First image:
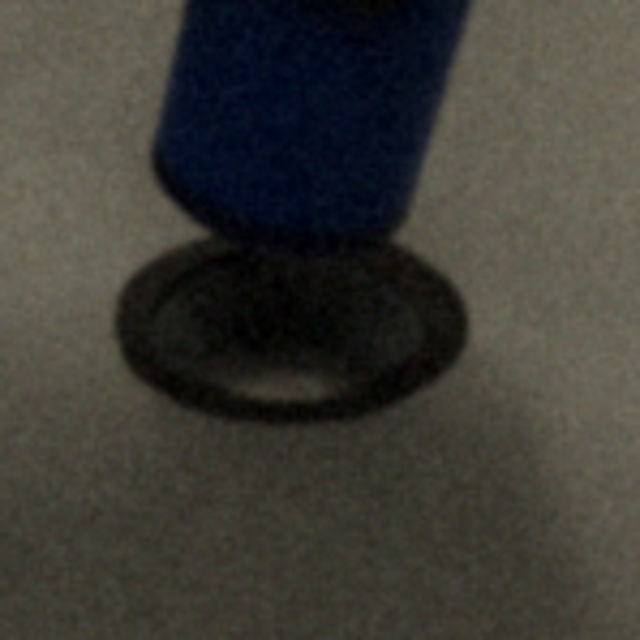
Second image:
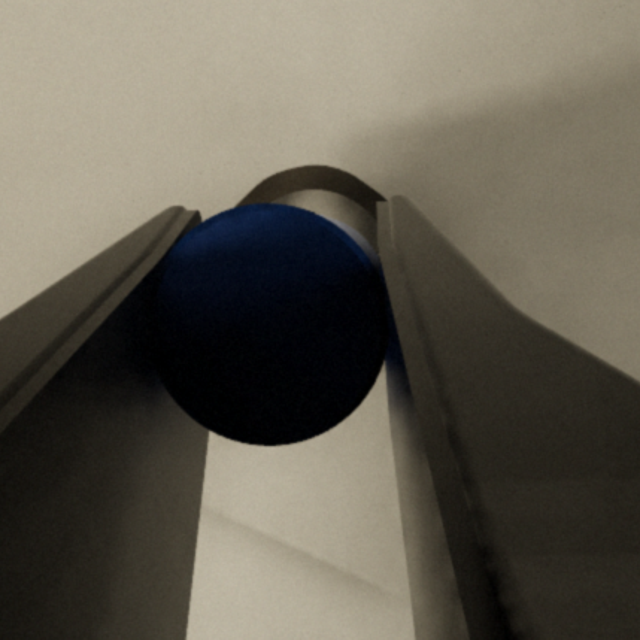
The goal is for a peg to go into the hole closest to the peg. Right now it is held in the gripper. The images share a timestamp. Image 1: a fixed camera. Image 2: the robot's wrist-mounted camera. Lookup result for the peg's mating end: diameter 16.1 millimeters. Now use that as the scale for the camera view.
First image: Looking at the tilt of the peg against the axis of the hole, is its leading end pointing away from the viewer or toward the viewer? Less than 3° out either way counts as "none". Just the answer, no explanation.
none
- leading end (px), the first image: (278, 184)
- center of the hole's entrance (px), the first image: (286, 319)
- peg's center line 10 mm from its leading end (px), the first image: (317, 44)
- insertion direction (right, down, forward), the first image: [0.06, 0.78, 0.62]
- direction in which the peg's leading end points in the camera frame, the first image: [-0.17, 0.75, 0.64]
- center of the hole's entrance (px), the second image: (313, 263)
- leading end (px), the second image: (309, 290)
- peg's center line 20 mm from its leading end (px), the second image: (295, 300)
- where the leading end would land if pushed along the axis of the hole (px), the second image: (314, 267)
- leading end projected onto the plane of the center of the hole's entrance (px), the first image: (279, 319)
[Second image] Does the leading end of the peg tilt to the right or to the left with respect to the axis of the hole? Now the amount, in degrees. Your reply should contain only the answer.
1° right
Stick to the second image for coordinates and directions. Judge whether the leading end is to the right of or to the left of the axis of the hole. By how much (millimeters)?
0.0 mm
